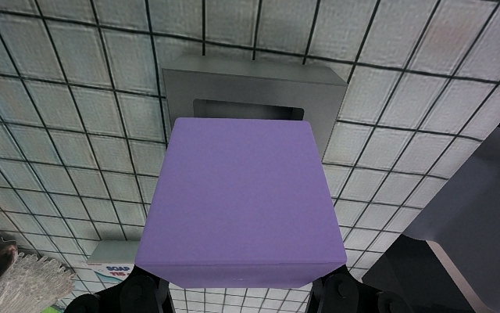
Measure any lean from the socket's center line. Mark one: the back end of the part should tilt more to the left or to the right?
left
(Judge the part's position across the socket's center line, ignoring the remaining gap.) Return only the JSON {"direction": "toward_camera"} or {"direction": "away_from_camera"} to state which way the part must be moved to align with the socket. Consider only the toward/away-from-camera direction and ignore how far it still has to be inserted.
{"direction": "away_from_camera"}
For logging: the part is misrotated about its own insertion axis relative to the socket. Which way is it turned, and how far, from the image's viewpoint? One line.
counterclockwise 2 degrees
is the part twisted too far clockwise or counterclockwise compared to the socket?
counterclockwise
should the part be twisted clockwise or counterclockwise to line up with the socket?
clockwise
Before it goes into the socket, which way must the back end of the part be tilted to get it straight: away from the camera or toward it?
The back end must be tilted 16° toward the camera.
